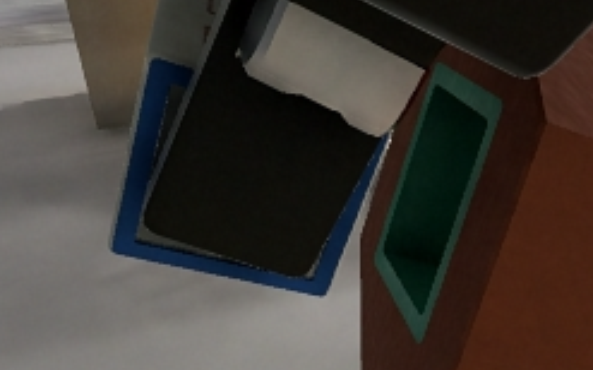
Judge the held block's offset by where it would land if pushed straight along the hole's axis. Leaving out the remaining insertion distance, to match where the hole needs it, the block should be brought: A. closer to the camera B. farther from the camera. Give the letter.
B

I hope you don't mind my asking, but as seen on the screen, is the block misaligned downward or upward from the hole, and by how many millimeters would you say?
Upward, 1.3 mm
